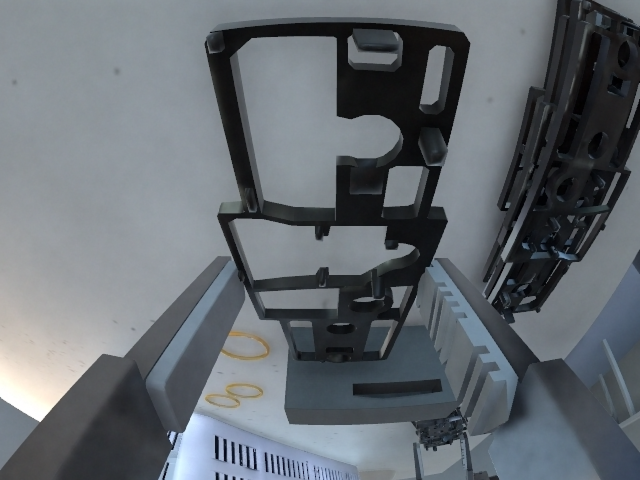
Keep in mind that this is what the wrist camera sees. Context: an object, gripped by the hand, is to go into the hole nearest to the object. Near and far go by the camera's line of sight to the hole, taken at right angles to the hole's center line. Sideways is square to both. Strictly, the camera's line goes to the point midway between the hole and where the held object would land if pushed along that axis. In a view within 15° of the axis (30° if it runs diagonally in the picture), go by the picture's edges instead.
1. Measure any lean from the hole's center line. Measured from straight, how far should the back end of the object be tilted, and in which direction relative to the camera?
9°, away from the camera

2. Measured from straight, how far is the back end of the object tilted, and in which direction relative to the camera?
9°, toward the camera

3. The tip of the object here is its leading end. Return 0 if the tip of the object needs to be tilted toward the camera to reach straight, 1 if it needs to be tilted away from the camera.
0

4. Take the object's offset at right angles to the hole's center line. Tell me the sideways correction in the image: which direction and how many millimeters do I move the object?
Right, 28.7 mm
